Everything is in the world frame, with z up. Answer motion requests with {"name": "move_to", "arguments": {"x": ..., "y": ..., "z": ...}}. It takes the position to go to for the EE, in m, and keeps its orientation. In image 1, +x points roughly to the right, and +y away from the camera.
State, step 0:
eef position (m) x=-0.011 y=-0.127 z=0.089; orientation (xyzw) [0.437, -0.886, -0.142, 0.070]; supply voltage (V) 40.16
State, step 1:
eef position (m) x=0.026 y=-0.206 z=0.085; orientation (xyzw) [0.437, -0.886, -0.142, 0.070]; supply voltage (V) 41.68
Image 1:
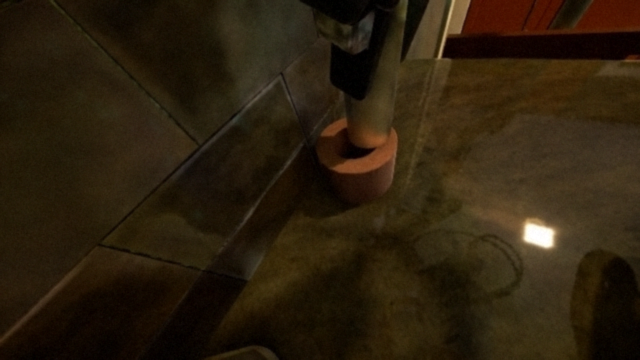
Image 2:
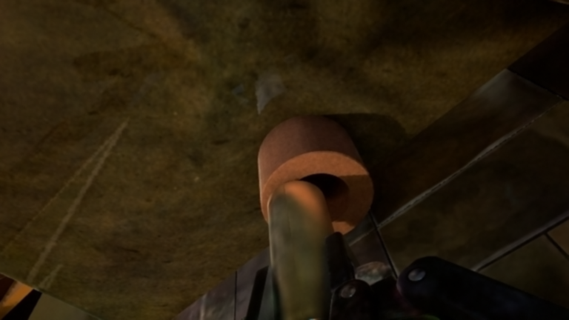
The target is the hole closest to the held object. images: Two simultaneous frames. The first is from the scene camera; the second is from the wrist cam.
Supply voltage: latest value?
41.68 V

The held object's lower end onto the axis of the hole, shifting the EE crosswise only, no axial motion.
{"name": "move_to", "arguments": {"x": 0.016, "y": -0.210, "z": 0.085}}

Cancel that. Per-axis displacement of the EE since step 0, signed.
x=0.037 y=-0.079 z=-0.004
